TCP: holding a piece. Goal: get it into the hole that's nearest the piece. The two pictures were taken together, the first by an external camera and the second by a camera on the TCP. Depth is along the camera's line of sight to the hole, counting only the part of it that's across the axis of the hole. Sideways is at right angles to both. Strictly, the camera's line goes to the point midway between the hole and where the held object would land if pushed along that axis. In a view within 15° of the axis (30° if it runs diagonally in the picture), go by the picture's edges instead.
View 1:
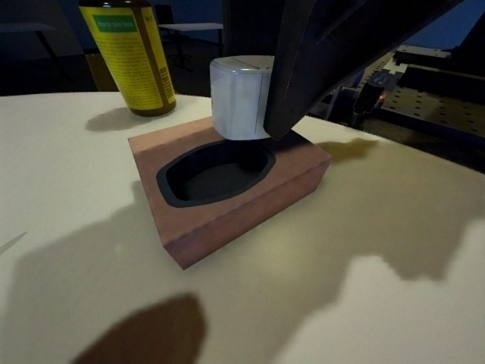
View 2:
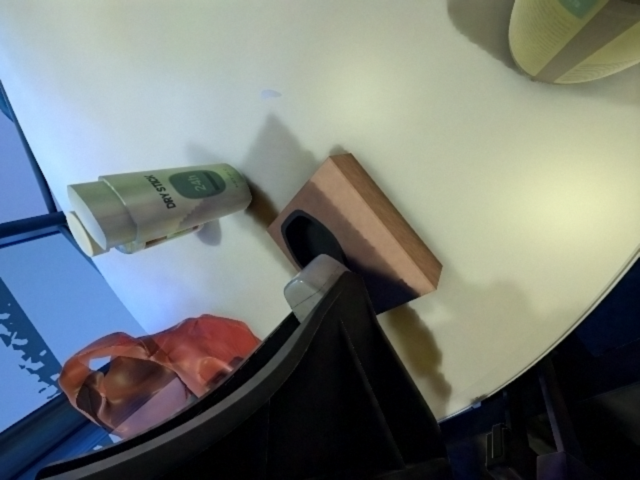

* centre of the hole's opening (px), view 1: [219, 165]
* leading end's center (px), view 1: [255, 122]
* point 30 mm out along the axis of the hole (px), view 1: [213, 104]
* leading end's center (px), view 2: [338, 287]
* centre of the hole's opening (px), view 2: [314, 251]
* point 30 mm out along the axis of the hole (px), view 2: [285, 271]
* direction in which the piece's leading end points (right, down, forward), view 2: [0.46, -0.39, 0.79]
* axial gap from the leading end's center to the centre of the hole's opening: 12 mm
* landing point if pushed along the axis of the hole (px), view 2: [347, 278]
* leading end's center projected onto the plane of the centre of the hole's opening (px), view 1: [254, 141]
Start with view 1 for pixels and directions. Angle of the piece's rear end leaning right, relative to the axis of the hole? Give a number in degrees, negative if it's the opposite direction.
3
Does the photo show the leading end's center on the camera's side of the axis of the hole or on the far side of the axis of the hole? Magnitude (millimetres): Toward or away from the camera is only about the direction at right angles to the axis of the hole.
far side, 21 mm
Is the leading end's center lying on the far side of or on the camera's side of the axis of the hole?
far side
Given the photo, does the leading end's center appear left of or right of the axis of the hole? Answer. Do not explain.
right
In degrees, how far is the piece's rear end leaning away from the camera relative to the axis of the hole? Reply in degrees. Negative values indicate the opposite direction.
3
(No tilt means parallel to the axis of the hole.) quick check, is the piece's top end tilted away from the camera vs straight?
yes
